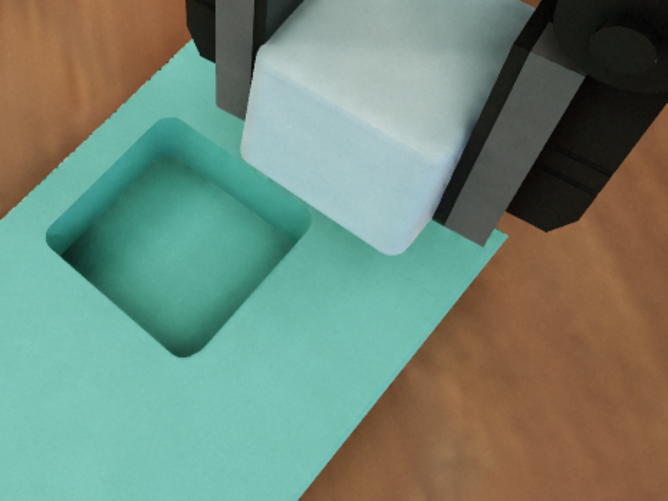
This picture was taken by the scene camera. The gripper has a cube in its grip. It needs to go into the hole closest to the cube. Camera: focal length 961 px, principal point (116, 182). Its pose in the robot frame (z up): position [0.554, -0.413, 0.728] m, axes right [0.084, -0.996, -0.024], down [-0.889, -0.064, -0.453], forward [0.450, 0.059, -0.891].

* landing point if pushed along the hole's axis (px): (336, 218)
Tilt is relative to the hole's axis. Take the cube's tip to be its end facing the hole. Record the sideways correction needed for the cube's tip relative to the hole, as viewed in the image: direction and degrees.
Left, 4°
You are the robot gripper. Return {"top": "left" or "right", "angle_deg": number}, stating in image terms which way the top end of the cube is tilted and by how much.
{"top": "left", "angle_deg": 4}
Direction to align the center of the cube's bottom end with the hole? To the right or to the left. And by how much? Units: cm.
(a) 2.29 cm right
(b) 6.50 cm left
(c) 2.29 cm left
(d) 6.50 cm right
c
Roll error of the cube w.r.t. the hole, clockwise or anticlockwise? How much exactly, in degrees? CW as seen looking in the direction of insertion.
1 deg anticlockwise
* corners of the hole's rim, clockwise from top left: (37, 237), (171, 107), (319, 218), (186, 366)
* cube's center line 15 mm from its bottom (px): (388, 72)
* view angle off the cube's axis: 34 deg
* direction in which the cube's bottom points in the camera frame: [0.08, 0.51, 0.86]
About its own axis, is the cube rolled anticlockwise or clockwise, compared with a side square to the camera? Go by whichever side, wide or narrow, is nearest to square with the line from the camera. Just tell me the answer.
clockwise
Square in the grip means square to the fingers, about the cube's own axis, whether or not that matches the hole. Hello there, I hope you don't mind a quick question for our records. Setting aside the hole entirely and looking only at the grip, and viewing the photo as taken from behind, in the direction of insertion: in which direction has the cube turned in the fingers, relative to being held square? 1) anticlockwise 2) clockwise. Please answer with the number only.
2
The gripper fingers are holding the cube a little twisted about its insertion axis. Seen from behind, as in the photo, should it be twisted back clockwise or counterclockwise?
Counterclockwise
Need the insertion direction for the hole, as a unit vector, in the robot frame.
[0.00, 0.00, -1.00]
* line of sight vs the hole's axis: 24 deg
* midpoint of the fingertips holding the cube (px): (390, 94)
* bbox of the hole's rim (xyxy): [37, 107, 319, 366]
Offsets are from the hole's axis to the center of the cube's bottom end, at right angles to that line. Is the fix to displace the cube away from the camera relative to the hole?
No
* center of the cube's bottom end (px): (369, 142)
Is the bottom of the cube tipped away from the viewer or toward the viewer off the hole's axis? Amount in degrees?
3 deg toward
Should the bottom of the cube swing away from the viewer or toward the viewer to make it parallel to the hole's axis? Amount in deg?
3 deg away
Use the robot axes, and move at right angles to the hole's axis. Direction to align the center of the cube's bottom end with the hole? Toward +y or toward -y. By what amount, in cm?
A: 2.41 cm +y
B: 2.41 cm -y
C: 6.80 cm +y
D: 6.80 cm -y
A
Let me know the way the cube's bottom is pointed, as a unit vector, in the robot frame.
[-0.06, -0.06, -1.00]
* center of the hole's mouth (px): (178, 228)
